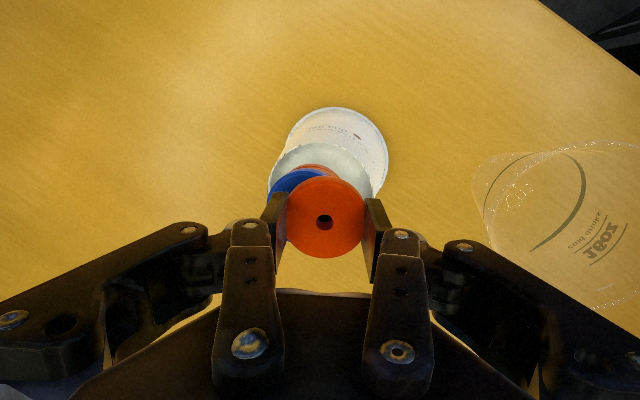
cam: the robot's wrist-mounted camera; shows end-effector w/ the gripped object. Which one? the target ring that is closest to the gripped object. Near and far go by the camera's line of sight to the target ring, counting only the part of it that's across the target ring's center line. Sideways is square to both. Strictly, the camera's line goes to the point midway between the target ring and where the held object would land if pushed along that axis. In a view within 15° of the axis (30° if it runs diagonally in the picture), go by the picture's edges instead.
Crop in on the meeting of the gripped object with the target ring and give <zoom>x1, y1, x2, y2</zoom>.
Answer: <zoom>220, 100, 450, 330</zoom>
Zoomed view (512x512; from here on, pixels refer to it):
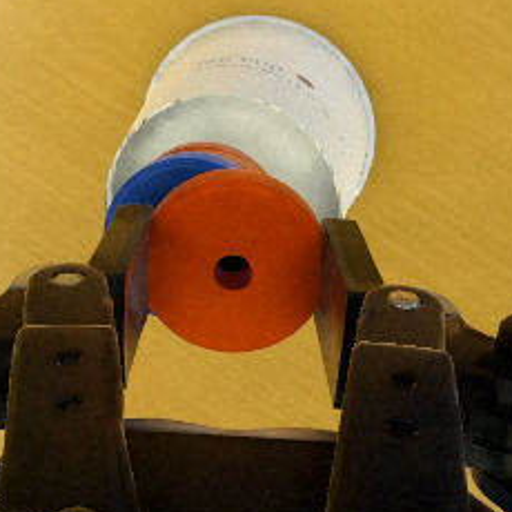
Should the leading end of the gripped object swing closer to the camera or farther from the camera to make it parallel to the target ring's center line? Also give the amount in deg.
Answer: 2.3° farther
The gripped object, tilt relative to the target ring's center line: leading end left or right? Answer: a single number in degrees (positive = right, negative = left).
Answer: -6.9
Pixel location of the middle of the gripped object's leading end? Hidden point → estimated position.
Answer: (233, 253)
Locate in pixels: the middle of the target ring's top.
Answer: (187, 246)
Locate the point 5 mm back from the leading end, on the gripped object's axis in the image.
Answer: (233, 263)
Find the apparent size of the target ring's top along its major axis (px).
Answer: 175
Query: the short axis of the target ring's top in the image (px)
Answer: 161
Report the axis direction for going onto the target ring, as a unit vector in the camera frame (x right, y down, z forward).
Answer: [0.13, -0.28, 0.95]
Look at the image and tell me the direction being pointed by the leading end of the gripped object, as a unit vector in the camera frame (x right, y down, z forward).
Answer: [0.03, -0.36, 0.93]
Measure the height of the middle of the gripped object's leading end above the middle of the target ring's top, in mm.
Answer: 2
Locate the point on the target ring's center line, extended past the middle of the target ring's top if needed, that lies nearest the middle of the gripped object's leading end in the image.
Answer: (185, 249)
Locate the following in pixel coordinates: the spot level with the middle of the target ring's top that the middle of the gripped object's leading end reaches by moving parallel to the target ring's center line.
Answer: (234, 249)
